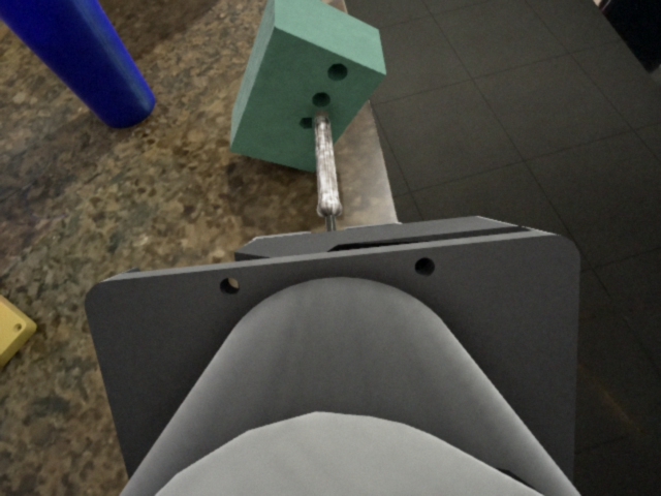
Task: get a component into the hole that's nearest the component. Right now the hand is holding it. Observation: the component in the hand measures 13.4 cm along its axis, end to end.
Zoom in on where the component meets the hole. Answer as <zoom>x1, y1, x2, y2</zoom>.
<zoom>260, 80, 370, 190</zoom>
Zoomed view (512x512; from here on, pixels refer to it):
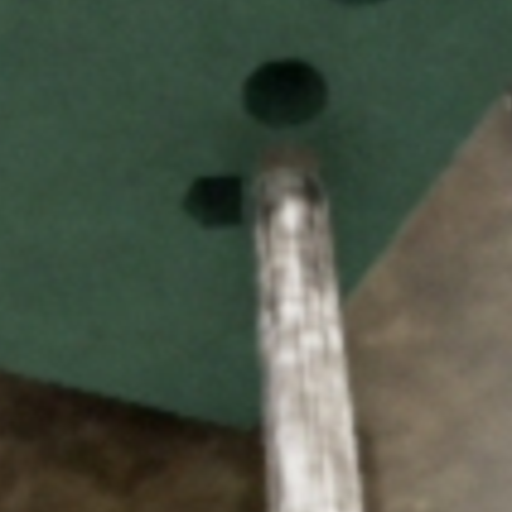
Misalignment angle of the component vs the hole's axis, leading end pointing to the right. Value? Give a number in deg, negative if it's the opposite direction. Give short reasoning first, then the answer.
Leading end at x=284, y=159
50 mm back along its center line: x=312, y=471
If it were straight, that would be at x=305, y=472
The difference has a component of 7.4 px to the right
At about 8.31 px/mm, that's 7.4 / 8.31 = 0.9 mm
Its back end leans asin(0.9 / 50) = 1° that way, so its leading end points to the left
So: -1
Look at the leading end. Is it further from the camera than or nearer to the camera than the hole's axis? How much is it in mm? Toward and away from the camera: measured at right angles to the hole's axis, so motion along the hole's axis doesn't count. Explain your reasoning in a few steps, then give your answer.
Leading end at x=284, y=159, hole at x=285, y=94
Gap along the axis ≈ 4.3 mm
Pushed straight in, it lands at x=282, y=134
Its miss has a component of 40.4 px further from the camera
Scale that way ≈ 5.88 px/mm
Offset = 40.4 / 5.88 = 6.9 mm
So: 6.9 mm further
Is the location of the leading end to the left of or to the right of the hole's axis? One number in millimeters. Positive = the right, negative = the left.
-0.7
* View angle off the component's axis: 45°
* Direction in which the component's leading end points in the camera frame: [-0.08, -0.91, 0.40]
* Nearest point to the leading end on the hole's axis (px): x=286, y=118
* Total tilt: 1°
